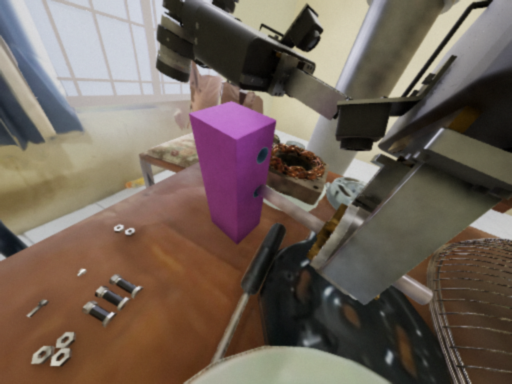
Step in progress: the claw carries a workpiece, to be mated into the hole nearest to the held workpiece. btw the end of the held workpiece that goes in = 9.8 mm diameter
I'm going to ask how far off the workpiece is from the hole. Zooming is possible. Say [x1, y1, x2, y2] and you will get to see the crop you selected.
[220, 150, 320, 250]
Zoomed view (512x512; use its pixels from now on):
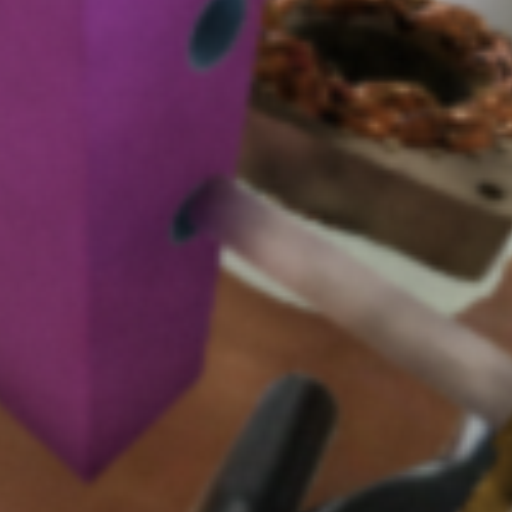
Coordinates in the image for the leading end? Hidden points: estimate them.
(206, 198)
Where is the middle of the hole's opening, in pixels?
(195, 212)
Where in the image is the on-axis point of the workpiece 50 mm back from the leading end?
(474, 374)
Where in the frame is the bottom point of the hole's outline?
(175, 241)
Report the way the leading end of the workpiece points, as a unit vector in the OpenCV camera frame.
[-0.76, -0.51, 0.41]
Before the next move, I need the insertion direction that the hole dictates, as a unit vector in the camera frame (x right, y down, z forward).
[-0.75, -0.52, 0.41]
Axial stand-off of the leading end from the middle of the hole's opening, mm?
0 mm
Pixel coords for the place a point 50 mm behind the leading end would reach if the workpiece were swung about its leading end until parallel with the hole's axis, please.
(472, 376)
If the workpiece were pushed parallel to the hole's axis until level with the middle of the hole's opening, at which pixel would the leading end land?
(204, 197)
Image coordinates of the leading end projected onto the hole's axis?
(197, 213)
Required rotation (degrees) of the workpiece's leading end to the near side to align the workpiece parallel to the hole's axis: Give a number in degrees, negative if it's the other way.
0
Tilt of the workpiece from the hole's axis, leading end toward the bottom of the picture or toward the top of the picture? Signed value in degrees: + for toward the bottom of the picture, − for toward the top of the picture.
0
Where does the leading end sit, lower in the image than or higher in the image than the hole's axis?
Higher
